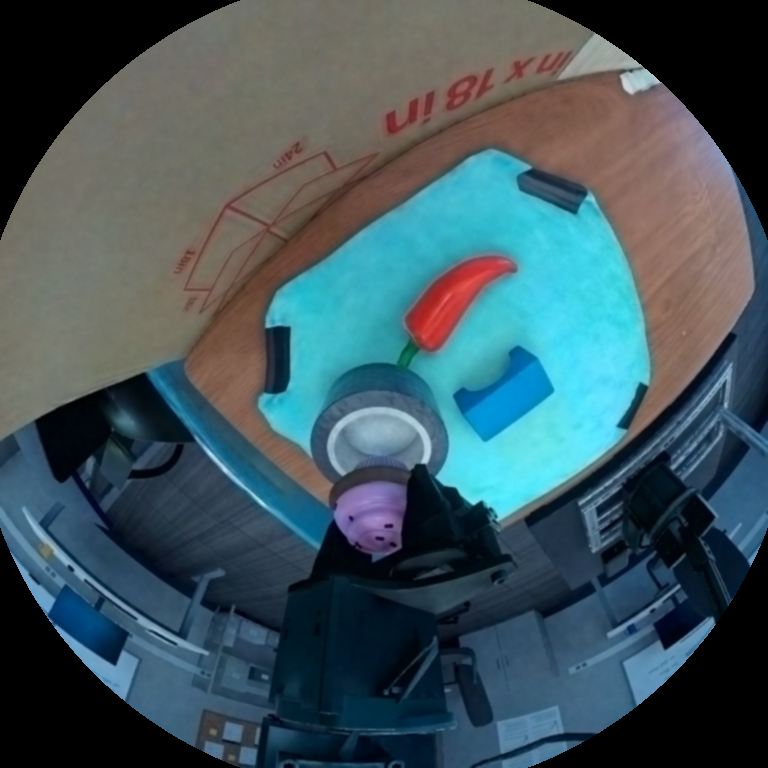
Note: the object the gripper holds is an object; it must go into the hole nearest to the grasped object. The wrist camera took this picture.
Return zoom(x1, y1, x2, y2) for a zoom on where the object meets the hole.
zoom(250, 350, 490, 590)
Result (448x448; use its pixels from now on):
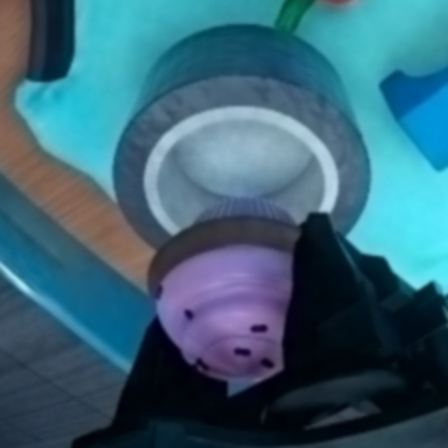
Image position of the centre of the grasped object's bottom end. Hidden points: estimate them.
(244, 233)
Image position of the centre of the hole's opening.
(241, 191)
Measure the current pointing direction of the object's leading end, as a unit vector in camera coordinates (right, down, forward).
[-0.01, -0.40, 0.92]
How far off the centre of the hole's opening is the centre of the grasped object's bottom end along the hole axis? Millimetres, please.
15.4 mm
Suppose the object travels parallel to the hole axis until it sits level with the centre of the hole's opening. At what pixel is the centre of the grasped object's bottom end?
(245, 201)
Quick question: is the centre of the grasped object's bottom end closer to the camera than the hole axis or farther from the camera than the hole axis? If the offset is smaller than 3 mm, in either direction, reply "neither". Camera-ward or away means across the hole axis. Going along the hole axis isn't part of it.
Farther
